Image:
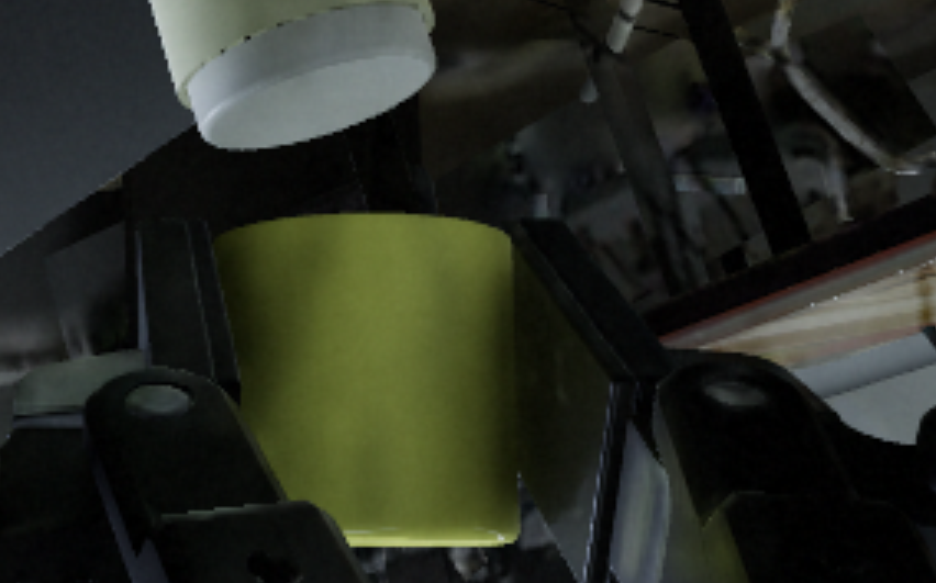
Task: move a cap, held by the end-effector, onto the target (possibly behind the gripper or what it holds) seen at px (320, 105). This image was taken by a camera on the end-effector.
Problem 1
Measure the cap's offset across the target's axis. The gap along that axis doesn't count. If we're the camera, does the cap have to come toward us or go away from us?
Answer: toward us

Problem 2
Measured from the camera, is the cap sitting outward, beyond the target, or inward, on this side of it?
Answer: Outward

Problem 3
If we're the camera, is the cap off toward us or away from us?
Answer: away from us

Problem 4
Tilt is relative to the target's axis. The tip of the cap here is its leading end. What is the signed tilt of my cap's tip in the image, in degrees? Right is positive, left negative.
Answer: 16°

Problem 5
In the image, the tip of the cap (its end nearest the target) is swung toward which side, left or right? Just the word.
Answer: right

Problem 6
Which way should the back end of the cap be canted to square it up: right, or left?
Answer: It should be canted right.
